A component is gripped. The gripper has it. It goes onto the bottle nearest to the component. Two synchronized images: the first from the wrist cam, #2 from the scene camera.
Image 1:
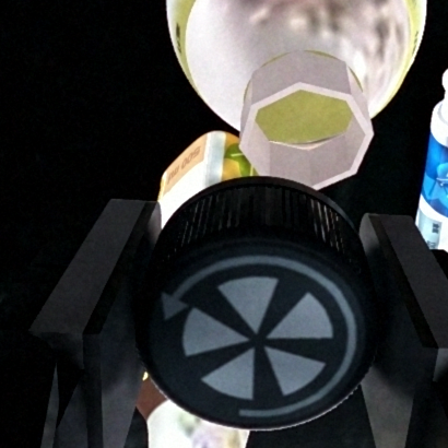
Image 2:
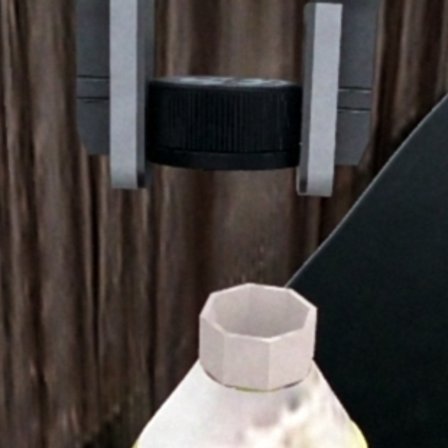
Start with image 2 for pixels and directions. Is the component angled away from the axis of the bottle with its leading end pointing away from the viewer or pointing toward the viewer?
toward
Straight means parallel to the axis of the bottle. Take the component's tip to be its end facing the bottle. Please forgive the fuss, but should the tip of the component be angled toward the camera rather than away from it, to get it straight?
No
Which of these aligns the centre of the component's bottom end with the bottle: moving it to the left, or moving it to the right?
right
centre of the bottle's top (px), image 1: x=306, y=141
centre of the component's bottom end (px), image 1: x=260, y=273
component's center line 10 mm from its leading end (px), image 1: x=258, y=312
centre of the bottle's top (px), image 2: x=259, y=311
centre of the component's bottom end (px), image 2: x=224, y=160
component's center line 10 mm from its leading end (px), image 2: x=225, y=111
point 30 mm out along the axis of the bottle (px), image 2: x=263, y=185
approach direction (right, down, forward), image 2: [-0.06, 0.85, 0.52]
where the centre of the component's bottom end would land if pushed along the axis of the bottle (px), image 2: x=221, y=309
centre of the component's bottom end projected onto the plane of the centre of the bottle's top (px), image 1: x=263, y=137
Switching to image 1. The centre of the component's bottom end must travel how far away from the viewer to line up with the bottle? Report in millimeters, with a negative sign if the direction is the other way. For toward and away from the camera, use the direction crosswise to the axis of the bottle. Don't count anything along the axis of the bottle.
1
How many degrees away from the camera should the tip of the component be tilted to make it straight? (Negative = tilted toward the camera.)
-16.1°
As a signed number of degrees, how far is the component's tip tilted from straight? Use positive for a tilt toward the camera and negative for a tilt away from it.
-16.1°
